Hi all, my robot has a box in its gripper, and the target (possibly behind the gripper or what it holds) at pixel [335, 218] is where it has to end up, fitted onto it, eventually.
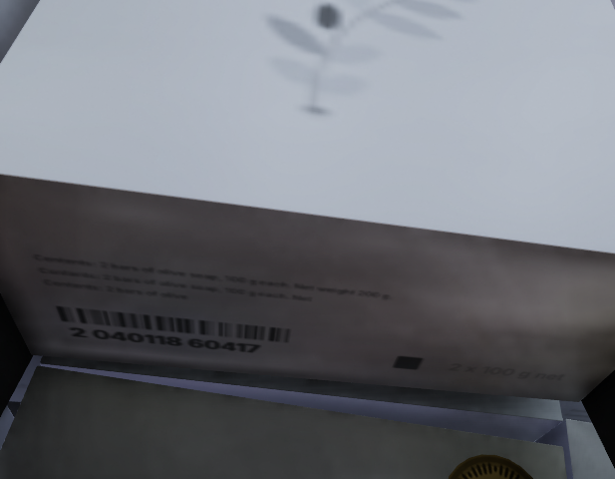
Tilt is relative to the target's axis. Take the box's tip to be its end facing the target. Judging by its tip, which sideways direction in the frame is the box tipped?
Right

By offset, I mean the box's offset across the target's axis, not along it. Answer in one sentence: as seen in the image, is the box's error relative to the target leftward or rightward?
Its error is leftward.

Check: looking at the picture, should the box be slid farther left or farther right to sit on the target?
Farther right

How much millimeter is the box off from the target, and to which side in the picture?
1 mm to the left
